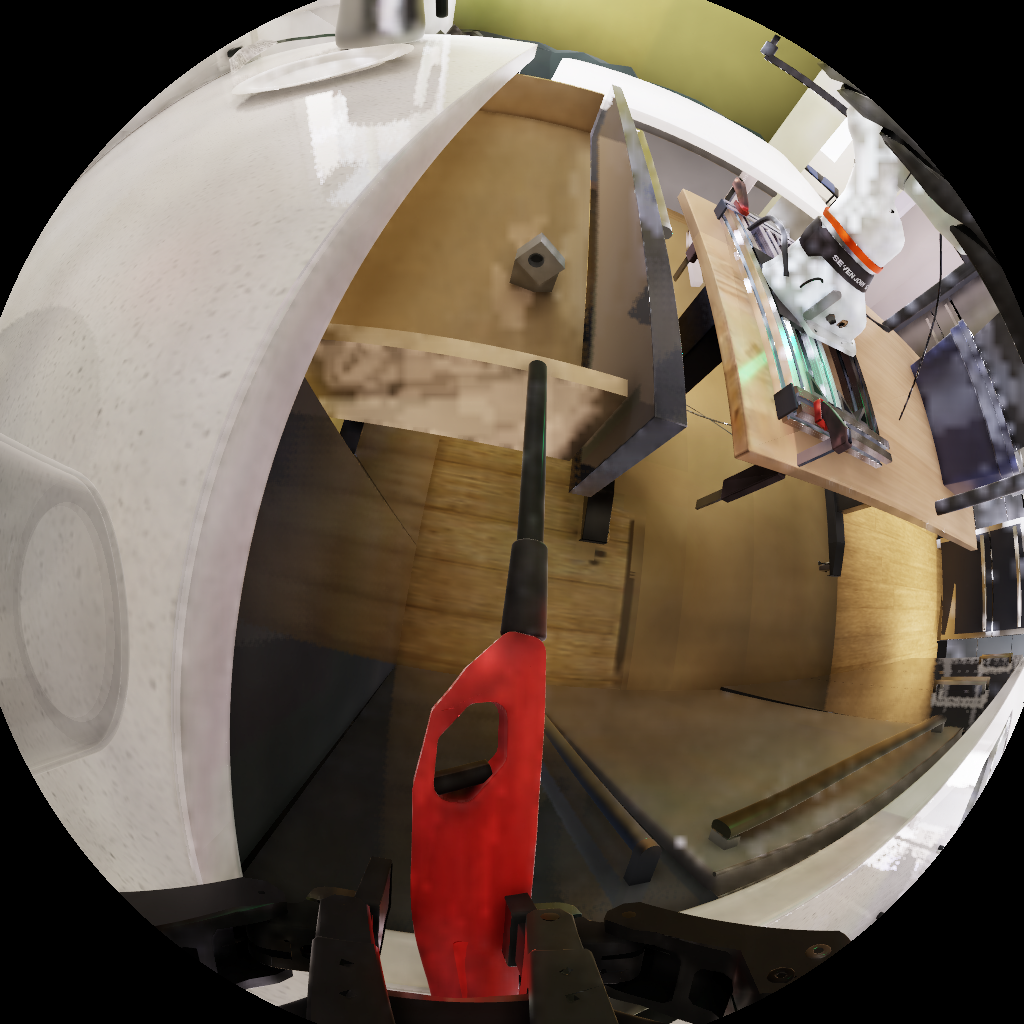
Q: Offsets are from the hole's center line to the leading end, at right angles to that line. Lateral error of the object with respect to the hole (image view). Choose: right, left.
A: Right
